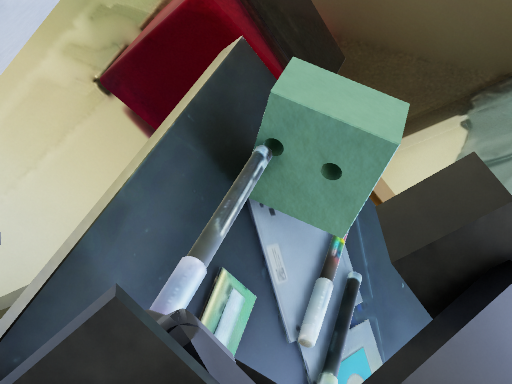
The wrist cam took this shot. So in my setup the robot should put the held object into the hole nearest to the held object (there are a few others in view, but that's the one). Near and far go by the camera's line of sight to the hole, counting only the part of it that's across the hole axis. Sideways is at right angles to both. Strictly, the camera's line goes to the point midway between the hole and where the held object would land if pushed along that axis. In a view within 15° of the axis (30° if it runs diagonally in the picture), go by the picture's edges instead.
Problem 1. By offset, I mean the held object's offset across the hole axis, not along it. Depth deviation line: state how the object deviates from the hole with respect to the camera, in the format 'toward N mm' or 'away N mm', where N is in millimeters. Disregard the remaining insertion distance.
away 4.5 mm

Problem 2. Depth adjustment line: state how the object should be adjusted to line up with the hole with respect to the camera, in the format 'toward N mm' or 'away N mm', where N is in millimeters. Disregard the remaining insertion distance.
toward 4.5 mm

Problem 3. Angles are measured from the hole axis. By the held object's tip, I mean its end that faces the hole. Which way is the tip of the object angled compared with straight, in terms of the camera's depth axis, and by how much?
Away from the camera, 3°

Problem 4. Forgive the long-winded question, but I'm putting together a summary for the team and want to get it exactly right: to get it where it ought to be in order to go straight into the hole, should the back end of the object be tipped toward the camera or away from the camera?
Away

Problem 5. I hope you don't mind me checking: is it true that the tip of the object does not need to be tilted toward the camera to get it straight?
No

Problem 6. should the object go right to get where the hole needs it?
yes

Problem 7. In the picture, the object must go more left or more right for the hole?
More right

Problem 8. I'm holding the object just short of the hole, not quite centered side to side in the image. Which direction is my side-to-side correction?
Rightward.
